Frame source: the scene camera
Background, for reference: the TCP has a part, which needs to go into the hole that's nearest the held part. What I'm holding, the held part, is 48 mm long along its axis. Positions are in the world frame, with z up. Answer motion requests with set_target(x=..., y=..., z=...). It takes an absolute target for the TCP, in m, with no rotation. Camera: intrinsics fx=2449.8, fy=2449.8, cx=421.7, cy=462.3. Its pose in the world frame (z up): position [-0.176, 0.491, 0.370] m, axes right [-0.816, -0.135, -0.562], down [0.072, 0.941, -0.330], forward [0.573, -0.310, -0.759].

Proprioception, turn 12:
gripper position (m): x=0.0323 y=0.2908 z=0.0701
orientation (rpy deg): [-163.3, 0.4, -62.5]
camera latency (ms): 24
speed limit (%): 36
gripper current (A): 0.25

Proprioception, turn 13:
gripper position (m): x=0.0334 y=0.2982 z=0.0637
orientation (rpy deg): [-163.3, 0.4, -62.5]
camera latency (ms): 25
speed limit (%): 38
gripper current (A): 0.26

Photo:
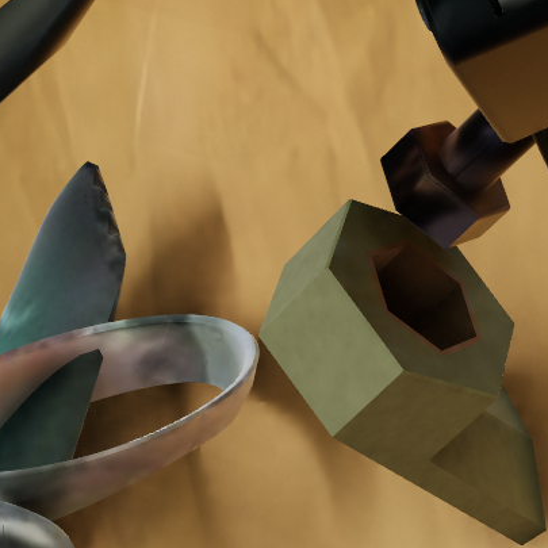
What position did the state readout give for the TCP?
x=0.0334 y=0.2982 z=0.0637
